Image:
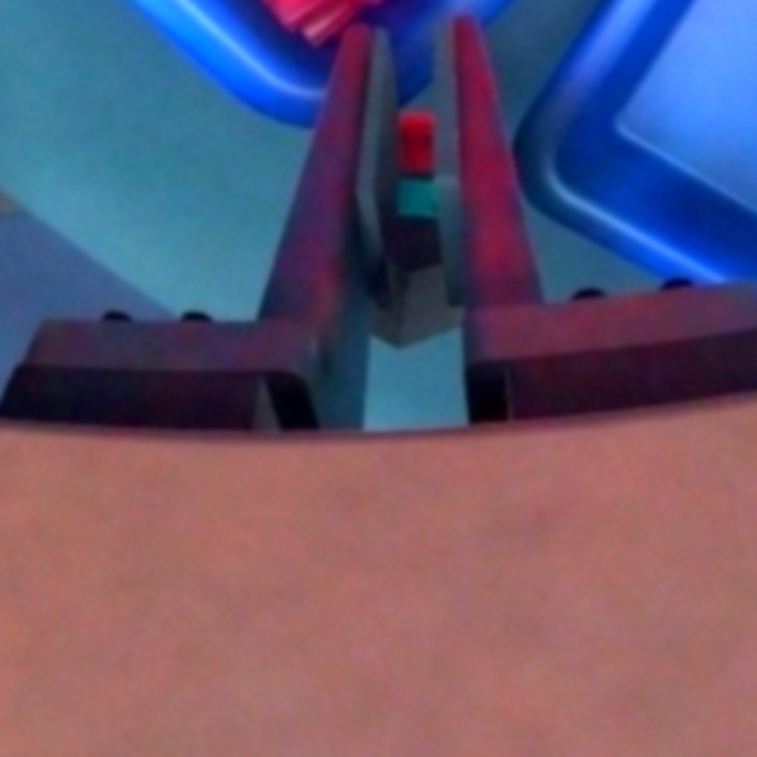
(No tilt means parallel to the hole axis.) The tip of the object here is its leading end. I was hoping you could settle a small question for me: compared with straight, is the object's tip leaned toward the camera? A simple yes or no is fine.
No

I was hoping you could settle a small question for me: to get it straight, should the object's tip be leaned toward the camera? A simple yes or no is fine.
Yes

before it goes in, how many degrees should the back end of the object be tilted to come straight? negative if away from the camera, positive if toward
-16°
